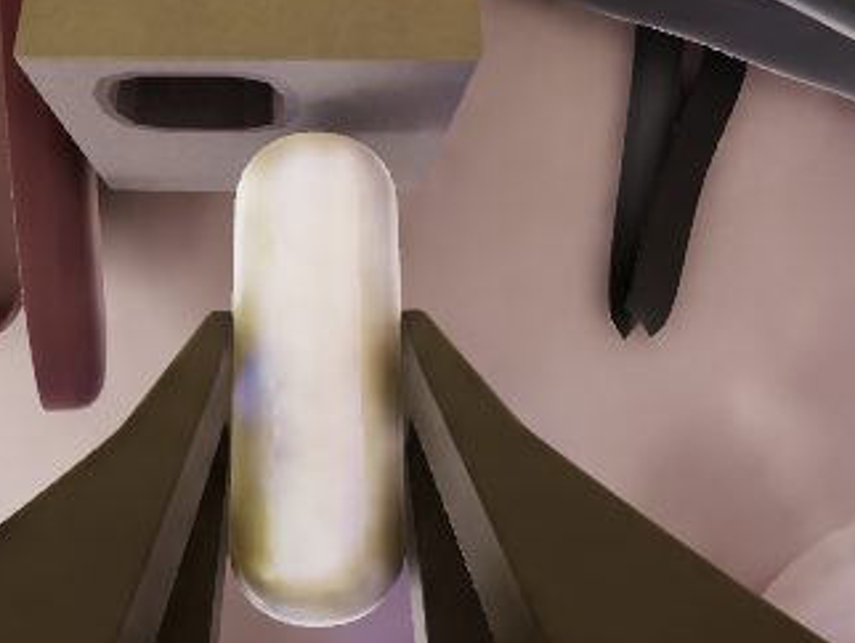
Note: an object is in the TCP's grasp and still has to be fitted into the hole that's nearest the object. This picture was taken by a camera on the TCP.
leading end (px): [315, 139]
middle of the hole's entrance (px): [196, 104]
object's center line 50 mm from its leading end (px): [317, 481]
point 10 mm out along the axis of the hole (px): [193, 170]
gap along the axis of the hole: 2.9 mm
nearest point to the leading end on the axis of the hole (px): [195, 123]
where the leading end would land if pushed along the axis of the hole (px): [315, 121]
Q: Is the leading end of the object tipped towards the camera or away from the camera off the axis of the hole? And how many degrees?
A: away, 2°
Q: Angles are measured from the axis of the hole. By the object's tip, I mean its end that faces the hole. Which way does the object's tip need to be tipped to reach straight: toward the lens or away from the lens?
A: Toward the lens, by 2°.
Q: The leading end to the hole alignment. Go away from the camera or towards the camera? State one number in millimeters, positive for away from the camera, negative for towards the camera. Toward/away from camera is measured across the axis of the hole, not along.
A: -5.4
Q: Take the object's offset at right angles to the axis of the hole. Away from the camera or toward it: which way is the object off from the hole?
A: away
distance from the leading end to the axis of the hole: 18.4 mm
